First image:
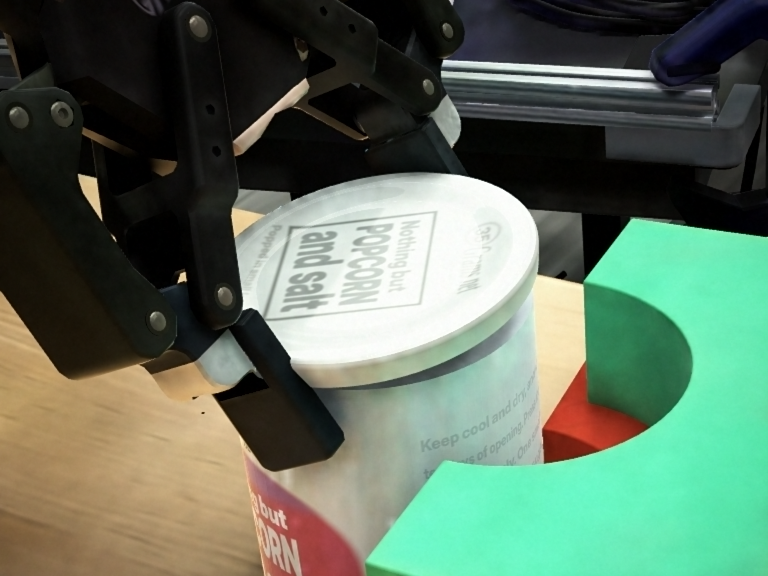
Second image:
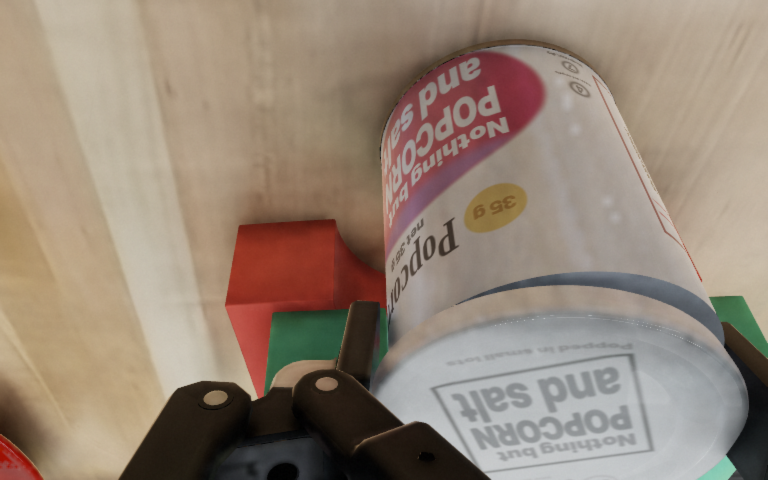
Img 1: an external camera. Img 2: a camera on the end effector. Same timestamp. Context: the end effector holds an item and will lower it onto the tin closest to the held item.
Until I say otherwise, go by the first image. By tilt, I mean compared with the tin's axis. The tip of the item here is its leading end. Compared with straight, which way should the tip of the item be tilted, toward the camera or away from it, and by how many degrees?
Toward the camera, 2.4°
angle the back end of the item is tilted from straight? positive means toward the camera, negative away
+2.4°
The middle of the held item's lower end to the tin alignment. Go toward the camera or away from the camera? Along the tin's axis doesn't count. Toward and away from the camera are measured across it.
Away
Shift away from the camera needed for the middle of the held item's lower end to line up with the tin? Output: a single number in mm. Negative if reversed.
3.2
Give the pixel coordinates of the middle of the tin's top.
[375, 300]
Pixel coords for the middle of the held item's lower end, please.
[372, 285]
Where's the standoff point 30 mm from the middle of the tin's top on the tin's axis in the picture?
[362, 186]
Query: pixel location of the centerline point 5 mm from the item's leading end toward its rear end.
[368, 267]
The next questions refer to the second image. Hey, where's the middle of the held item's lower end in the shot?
[544, 406]
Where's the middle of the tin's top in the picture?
[552, 378]
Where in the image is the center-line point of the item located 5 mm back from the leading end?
[547, 425]
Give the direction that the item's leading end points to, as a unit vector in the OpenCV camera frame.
[0.06, -0.67, 0.74]
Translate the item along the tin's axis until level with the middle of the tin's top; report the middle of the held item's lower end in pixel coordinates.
[539, 382]
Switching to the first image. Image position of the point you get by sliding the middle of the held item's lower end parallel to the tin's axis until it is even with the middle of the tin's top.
[375, 307]
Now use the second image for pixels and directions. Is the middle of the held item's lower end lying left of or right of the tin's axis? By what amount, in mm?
Left, 3.2 mm
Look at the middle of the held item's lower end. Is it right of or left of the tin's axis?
Left
